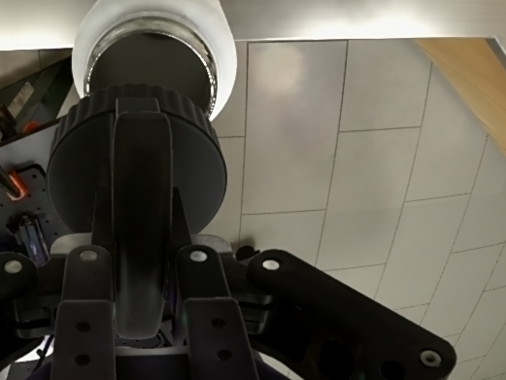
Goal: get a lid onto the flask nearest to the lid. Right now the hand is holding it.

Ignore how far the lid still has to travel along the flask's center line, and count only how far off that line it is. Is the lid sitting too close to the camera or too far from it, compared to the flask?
Too far

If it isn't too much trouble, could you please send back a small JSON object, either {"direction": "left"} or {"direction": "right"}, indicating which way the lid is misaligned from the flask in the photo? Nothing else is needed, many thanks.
{"direction": "left"}

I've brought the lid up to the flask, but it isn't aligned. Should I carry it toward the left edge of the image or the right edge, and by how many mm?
The right edge, 1.5 mm

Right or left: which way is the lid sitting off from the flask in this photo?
left

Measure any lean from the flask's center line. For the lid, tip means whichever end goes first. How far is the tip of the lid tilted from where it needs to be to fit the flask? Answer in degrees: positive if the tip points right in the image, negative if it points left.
-5.4°

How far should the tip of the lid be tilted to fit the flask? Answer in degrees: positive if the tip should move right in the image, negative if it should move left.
+5.4°
